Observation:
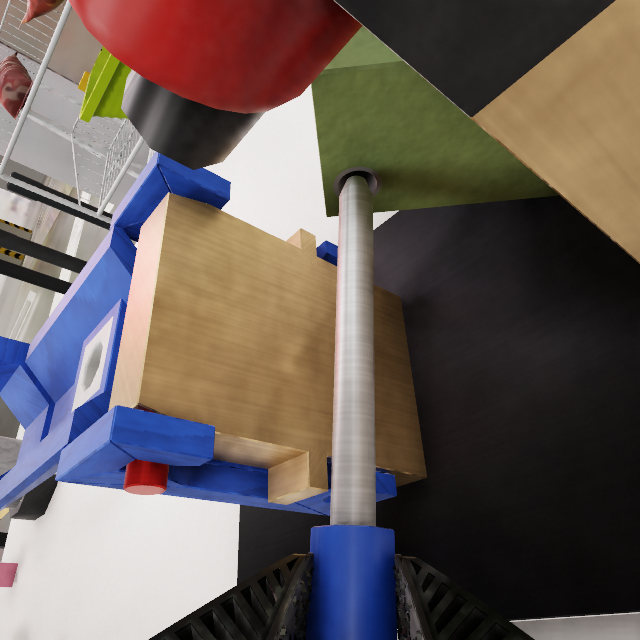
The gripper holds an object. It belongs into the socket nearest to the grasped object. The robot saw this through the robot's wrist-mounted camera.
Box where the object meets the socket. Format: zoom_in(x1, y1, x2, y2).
zoom_in(250, 100, 430, 280)
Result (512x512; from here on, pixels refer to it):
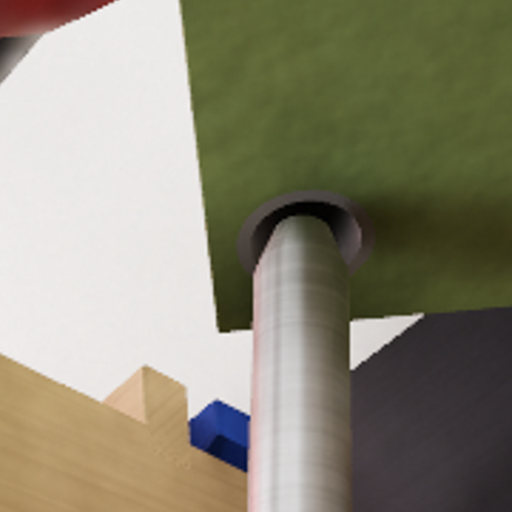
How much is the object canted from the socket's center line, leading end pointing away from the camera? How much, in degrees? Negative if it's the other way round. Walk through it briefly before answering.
If it were straight, the object would be seen about 44° from end-on
It's seen about 47° from end-on
Its rear end leans 47 - 44 = 3° away from the camera, so its leading end points towards the camera
Answer: -3
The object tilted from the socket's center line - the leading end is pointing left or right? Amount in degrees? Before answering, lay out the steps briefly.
Leading end at (302, 233)
20 mm back along its center line: (300, 424)
If it were straight, that would be at (321, 415)
The difference has a component of 22.4 px left
At about 12.7 px/mm, that's 22.4 / 12.7 = 1.8 mm
Its rear end leans asin(1.8 / 20) = 5° that way, so its leading end points right
Answer: Right, 5°
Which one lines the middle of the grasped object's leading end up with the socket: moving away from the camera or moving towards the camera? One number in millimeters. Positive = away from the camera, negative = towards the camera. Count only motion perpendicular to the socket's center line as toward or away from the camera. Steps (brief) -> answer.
Leading end at (302, 233), socket at (305, 243)
Gap along the axis ≈ 2.7 mm
Pushed straight in, it lands at (299, 210)
Its miss has a component of 32.7 px towards the camera
Scale that way ≈ 8.46 px/mm
Offset = 32.7 / 8.46 = 3.9 mm
Answer: 3.9
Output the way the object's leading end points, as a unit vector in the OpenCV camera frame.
[0.04, -0.88, 0.47]
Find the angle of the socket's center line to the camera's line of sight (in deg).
45°
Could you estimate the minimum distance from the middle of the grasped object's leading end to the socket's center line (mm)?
3.9 mm
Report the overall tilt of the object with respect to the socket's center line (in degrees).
6°
